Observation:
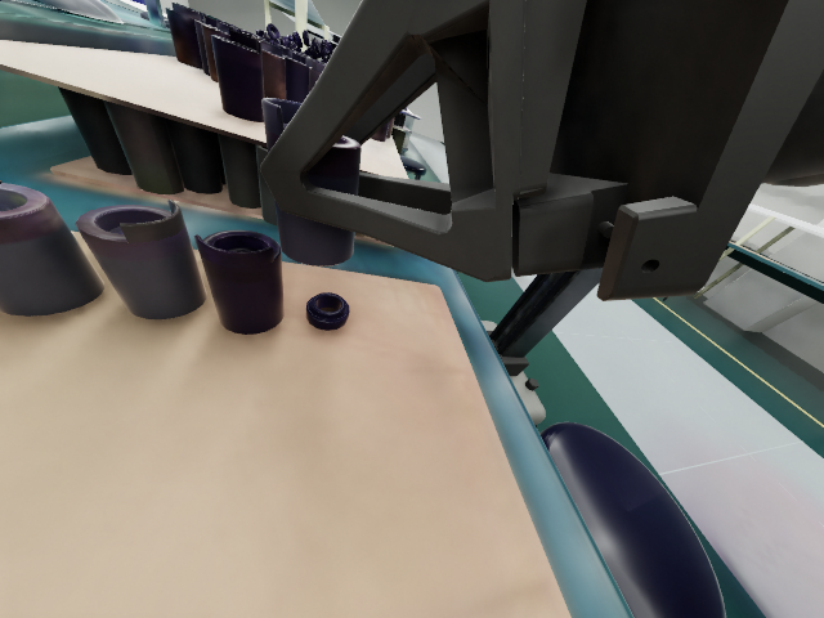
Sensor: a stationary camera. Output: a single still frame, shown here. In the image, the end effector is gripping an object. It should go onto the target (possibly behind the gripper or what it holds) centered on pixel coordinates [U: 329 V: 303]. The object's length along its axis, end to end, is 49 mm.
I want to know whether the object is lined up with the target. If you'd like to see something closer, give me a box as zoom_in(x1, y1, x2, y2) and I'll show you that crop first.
zoom_in(150, 90, 450, 390)
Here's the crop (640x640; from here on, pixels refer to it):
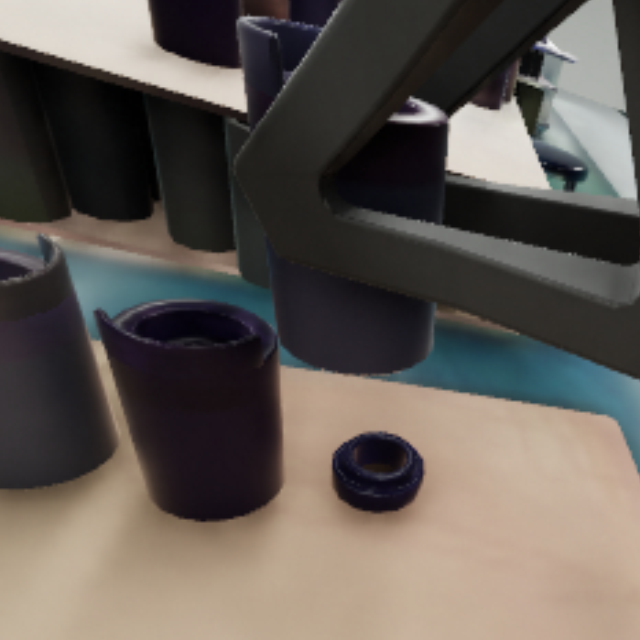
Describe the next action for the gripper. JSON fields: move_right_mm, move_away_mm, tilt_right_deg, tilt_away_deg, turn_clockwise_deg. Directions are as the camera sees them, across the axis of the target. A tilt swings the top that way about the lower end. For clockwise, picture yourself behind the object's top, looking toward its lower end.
{"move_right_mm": 7.3, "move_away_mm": 8.8, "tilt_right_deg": 4, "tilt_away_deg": -2, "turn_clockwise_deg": 0}
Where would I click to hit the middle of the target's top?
(380, 454)
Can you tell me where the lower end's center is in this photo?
(359, 338)
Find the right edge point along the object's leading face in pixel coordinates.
(433, 345)
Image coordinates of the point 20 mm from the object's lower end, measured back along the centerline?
(356, 242)
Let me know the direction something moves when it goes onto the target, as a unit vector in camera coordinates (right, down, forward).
[-0.30, 0.71, 0.63]
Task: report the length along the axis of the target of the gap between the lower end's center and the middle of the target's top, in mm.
41.0
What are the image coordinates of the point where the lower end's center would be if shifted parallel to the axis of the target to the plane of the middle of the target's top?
(350, 474)
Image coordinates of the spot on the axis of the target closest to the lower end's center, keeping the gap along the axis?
(395, 323)
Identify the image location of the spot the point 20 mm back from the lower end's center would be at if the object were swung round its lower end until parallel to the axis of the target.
(365, 245)
